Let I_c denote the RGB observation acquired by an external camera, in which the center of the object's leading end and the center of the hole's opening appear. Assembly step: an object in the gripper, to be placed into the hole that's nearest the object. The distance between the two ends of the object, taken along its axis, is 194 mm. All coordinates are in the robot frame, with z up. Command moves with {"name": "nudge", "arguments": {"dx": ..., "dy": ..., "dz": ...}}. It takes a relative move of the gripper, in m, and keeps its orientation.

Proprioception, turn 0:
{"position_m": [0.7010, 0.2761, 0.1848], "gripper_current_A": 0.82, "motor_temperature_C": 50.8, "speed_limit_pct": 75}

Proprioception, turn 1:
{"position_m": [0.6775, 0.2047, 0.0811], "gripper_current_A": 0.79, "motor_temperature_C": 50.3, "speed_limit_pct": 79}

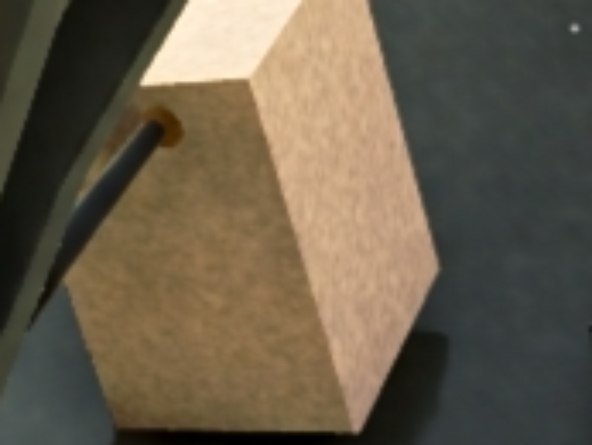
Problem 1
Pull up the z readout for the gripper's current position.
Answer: 0.0811
